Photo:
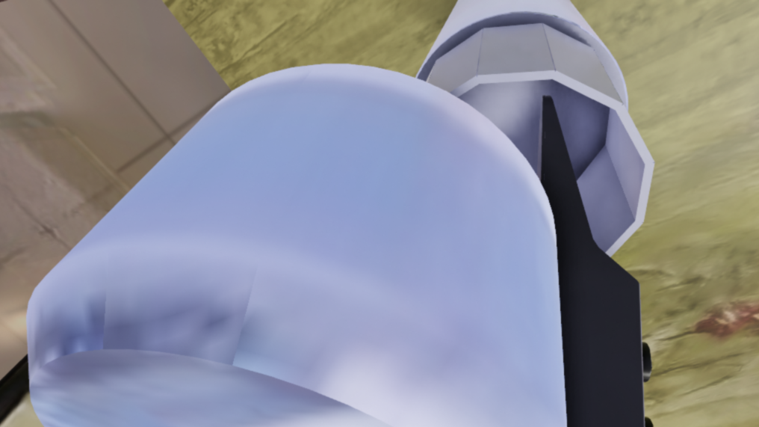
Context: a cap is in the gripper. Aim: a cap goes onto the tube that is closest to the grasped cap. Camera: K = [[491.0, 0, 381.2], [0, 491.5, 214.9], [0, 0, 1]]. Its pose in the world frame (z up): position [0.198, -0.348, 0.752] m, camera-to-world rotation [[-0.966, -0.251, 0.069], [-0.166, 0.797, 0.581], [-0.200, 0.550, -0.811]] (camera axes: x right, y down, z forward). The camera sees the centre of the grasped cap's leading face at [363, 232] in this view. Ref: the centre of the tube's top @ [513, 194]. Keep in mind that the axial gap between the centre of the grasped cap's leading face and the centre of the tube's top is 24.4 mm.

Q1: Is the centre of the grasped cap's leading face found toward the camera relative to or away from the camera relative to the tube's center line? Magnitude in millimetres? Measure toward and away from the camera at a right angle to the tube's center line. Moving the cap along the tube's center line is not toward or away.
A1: 4 mm toward

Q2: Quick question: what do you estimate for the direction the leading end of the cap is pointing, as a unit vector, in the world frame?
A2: [0.00, -0.12, -0.99]

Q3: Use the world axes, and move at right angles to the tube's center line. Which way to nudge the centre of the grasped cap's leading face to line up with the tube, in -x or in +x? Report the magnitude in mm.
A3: 23 mm -x

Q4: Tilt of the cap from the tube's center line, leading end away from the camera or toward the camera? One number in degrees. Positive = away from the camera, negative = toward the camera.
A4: -7

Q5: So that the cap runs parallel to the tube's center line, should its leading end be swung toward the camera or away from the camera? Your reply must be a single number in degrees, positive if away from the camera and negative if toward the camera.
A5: +7

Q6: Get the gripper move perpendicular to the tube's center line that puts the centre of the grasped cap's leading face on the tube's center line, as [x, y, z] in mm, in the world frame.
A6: [-22.7, 1.9, 0.0]

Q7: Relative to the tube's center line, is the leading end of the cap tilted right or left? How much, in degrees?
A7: 1° right

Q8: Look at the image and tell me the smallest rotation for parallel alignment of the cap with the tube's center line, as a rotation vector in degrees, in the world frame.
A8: [7, 0, 0]
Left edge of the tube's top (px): [390, 175]
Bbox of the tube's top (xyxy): [389, 69, 651, 288]
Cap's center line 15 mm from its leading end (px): [331, 316]
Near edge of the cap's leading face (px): [366, 60]
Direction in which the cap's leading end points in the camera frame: [0.22, -0.64, 0.73]
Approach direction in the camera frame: [0.20, -0.55, 0.81]
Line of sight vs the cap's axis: 45°
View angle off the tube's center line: 31°
